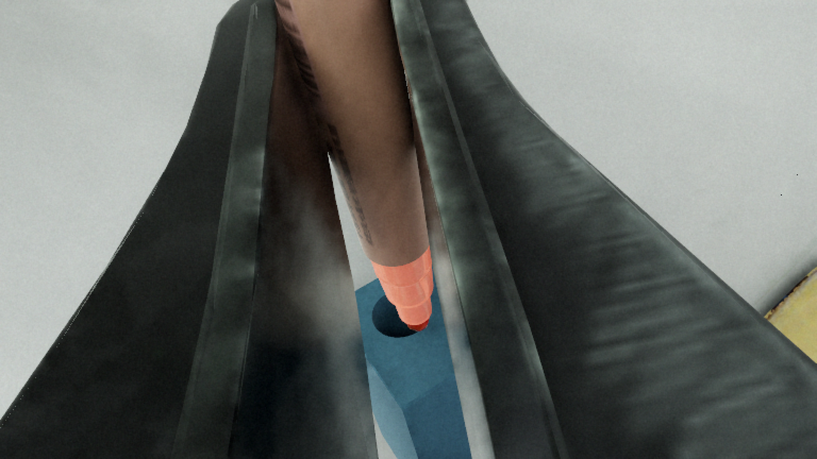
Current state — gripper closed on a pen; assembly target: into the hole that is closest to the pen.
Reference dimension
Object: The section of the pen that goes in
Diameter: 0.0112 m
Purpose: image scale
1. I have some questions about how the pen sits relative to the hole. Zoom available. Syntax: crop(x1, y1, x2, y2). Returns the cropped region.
crop(280, 189, 550, 459)
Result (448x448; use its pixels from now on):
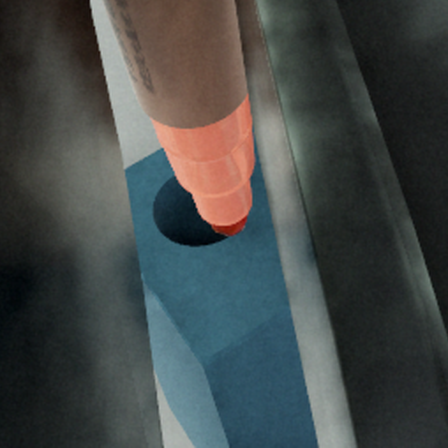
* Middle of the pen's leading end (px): [233, 228]
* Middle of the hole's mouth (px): [201, 204]
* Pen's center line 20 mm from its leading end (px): [206, 123]
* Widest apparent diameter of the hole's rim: 100 px
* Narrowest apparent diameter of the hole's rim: 79 px
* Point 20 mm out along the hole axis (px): [170, 90]
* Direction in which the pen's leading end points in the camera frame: [0.15, 0.63, 0.76]
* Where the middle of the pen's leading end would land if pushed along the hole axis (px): [236, 244]
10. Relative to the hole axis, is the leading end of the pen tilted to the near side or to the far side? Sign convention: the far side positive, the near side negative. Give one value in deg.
5.2
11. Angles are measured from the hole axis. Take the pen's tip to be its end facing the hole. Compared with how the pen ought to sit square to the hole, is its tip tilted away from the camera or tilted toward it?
Away from the camera
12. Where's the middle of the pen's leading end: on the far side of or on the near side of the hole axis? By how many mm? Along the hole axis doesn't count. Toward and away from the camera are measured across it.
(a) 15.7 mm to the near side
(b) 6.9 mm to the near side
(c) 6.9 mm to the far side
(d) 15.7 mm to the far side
b
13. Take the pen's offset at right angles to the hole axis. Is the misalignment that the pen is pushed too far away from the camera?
No
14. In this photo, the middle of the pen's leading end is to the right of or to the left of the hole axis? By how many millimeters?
2.8 mm right
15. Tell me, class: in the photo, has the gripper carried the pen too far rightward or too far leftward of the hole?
It has carried it too far rightward.
